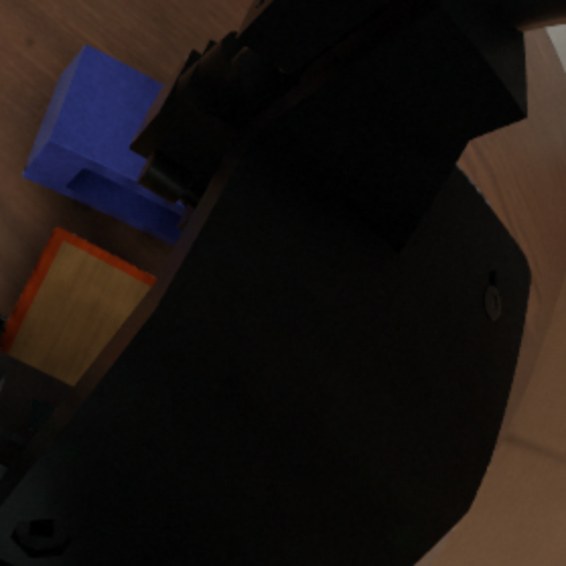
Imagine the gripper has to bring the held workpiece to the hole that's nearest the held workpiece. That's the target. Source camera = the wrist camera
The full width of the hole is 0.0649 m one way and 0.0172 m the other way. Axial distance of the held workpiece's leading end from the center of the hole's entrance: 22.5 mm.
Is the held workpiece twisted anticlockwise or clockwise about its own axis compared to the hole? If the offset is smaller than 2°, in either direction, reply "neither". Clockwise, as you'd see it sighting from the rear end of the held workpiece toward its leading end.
anticlockwise
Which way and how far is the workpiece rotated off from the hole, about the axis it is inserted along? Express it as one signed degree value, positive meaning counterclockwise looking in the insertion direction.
+10°
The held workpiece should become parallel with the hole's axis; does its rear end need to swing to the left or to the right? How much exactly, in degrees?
9° right
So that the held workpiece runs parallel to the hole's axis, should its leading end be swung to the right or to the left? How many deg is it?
9° left
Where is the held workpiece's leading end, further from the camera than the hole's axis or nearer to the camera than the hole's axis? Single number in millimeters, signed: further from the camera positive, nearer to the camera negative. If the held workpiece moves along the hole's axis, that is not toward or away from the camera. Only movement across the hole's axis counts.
2.2
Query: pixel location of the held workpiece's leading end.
(136, 275)
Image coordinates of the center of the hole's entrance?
(156, 216)
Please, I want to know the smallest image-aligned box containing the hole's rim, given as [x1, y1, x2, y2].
[64, 167, 242, 259]
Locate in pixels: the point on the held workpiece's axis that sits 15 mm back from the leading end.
(119, 314)
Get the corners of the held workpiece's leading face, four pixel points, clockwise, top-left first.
(56, 224), (224, 315), (203, 321), (48, 238)
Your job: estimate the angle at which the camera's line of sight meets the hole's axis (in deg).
62
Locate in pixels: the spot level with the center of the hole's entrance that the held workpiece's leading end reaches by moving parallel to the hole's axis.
(151, 218)
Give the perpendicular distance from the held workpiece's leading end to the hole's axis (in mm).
2.7
